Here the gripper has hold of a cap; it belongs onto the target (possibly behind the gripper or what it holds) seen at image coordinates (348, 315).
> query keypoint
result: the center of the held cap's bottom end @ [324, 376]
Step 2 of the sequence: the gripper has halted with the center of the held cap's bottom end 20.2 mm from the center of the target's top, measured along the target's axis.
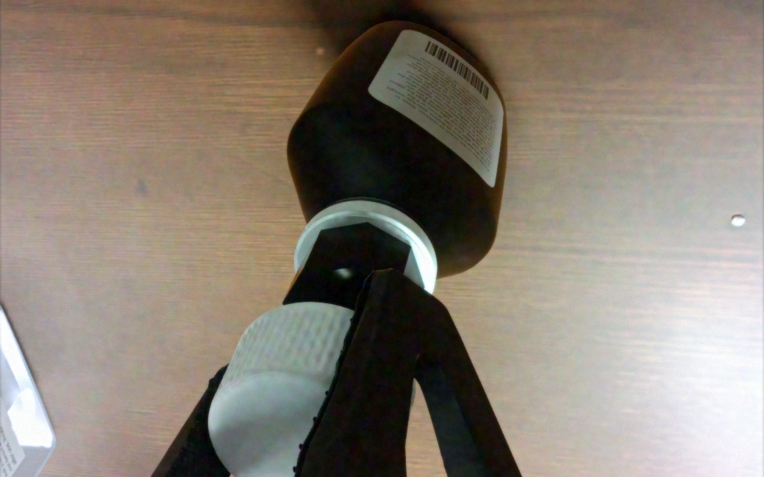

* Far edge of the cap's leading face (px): [303, 437]
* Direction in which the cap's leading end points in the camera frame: [0.17, -0.52, 0.84]
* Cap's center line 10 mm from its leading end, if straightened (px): [309, 418]

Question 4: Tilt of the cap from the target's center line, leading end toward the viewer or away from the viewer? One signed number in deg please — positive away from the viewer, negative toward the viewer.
+1

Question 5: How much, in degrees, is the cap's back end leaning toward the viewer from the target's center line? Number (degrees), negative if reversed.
+1

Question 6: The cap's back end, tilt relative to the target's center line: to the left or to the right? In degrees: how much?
0 degrees
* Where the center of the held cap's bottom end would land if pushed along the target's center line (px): [350, 304]

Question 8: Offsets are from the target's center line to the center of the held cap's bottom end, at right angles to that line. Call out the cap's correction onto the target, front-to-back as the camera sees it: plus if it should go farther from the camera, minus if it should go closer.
+2.8 mm
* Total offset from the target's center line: 2.8 mm
